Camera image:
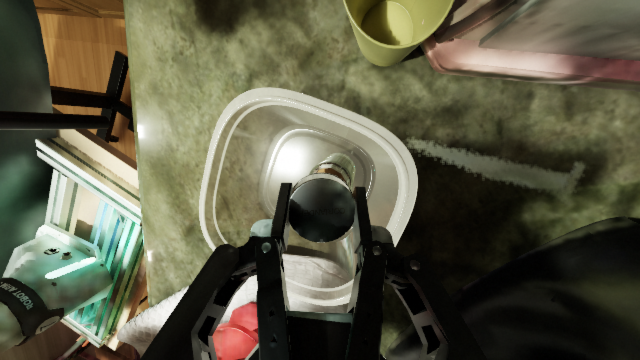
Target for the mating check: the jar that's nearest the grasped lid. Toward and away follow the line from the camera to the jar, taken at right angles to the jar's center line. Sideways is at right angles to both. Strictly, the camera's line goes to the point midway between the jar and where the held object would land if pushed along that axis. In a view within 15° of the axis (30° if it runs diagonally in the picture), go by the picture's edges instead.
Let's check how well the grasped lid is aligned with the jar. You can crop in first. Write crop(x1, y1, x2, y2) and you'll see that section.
crop(280, 130, 390, 240)
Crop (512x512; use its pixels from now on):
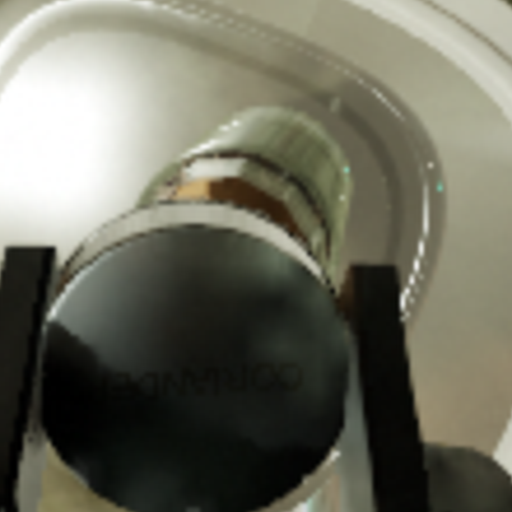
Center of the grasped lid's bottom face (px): (192, 343)
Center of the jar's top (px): (217, 270)
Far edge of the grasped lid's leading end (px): (122, 465)
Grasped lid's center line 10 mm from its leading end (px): (192, 368)
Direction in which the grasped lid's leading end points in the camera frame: [0.00, -0.24, 0.97]
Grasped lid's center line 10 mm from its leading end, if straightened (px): (178, 368)
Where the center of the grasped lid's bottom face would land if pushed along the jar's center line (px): (227, 281)
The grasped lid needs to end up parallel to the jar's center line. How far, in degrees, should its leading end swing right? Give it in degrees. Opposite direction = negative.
10
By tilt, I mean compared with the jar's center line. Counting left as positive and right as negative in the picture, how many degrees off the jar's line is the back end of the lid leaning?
-10°
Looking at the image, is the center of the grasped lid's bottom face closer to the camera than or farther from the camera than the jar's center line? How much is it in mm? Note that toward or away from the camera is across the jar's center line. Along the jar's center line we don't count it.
0.8 mm farther
